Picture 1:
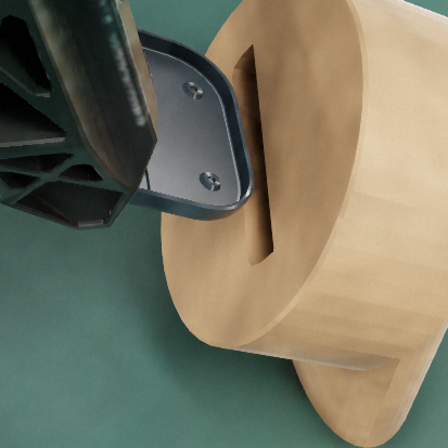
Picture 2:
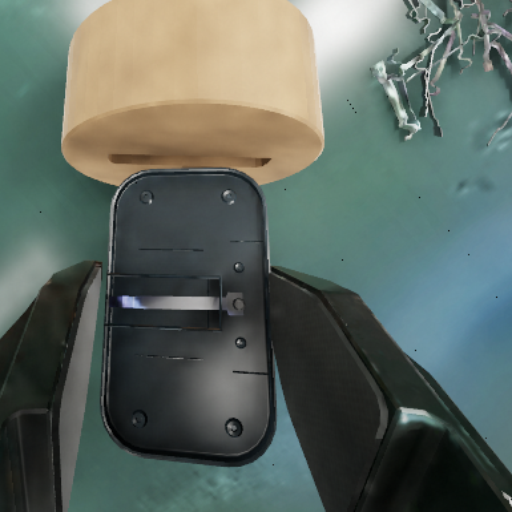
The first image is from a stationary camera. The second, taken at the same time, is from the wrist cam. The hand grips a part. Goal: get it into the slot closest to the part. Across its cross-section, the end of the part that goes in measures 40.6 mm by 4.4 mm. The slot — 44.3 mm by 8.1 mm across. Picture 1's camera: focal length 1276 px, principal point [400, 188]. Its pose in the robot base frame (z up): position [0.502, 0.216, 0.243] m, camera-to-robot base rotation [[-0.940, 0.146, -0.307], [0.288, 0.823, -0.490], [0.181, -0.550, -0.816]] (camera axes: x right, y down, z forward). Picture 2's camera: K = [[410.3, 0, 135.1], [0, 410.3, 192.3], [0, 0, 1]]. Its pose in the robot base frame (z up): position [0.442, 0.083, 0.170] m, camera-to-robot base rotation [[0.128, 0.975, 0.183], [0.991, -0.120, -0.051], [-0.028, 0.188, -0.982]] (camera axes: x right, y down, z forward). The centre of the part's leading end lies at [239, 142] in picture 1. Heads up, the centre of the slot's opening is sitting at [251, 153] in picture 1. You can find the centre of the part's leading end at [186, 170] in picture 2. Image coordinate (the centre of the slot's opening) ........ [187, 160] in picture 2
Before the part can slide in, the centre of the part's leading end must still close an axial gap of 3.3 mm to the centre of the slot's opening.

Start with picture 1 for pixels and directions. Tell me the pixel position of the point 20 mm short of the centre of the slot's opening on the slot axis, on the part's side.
[149, 125]
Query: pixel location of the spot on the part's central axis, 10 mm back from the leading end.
[189, 128]
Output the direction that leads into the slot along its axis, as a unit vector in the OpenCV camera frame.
[0.80, 0.22, 0.57]
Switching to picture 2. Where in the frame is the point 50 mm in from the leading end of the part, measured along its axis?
[185, 368]
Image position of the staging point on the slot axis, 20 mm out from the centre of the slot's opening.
[188, 232]
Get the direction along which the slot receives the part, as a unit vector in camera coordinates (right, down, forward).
[0.03, -0.97, 0.26]
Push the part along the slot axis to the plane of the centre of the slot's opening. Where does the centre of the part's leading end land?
[186, 158]
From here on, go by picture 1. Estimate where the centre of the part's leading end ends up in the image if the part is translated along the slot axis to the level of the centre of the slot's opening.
[255, 146]
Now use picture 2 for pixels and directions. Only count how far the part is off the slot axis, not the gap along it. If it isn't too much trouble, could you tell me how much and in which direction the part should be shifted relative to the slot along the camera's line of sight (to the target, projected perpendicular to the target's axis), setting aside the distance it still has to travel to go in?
1.6 mm away from the camera
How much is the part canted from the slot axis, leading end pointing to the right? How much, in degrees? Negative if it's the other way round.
+1
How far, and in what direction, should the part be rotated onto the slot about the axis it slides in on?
10 degrees clockwise
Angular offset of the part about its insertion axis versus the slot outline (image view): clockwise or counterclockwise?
counterclockwise
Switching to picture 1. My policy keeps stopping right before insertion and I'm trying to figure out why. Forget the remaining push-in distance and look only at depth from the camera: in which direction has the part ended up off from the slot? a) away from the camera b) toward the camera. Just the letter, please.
b
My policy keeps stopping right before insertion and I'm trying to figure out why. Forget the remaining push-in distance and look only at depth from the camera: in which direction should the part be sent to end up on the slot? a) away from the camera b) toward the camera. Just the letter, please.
a
